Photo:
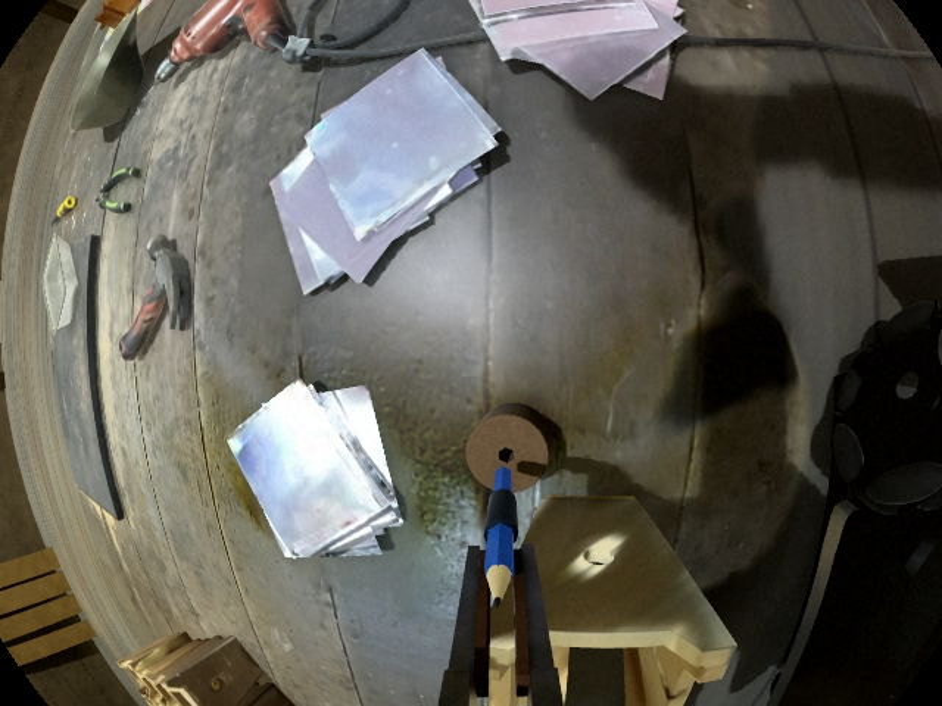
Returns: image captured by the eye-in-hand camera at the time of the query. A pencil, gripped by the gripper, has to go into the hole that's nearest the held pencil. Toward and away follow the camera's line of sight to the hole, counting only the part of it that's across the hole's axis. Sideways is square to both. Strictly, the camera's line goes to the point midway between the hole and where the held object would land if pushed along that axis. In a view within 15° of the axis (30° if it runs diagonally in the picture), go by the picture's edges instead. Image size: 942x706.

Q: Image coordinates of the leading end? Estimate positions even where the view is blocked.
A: (503, 474)

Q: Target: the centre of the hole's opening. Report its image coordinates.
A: (506, 455)

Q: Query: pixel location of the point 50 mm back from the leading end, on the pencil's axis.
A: (502, 505)

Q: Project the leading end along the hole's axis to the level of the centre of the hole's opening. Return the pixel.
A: (510, 458)

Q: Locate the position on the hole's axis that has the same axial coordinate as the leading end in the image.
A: (499, 470)

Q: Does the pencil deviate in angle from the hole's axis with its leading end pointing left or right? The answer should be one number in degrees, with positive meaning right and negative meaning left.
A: -5

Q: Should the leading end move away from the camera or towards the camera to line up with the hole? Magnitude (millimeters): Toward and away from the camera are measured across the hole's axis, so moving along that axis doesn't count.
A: towards, 1.1 mm

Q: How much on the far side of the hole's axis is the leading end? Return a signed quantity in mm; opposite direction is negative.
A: 1.1

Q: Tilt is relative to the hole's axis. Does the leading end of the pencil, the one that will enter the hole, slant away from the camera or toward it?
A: away

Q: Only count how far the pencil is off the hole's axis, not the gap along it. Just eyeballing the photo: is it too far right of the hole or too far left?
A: It's too far right.
